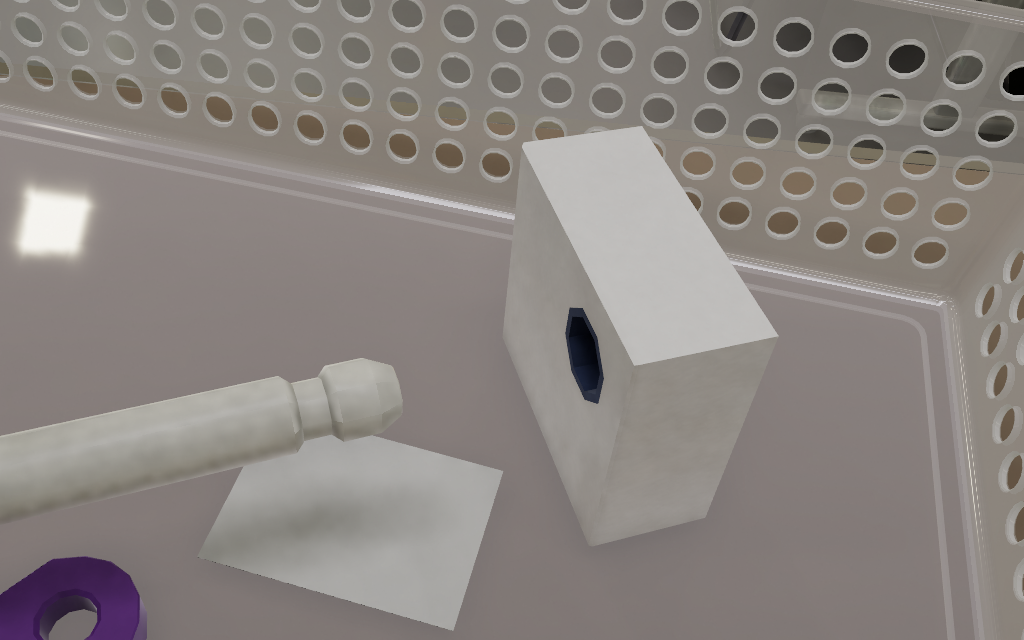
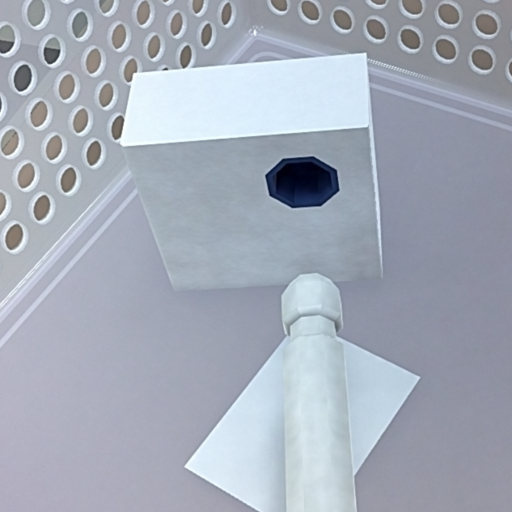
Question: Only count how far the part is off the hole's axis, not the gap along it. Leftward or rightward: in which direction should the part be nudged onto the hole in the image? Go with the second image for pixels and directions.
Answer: Leftward
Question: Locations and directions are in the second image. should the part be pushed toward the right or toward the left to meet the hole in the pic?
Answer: toward the left
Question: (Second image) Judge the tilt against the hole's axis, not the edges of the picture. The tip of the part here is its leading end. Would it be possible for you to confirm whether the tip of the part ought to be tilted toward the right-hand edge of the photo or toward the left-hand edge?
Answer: It ought to be tilted toward the right-hand edge.
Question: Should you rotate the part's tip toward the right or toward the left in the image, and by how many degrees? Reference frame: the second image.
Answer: Toward the right, 3°
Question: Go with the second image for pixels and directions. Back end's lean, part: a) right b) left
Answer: a
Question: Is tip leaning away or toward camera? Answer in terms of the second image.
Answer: away
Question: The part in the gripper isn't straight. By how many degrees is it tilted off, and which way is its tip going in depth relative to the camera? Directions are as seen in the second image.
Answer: 2°, tip away from the camera
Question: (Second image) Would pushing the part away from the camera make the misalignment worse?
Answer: No
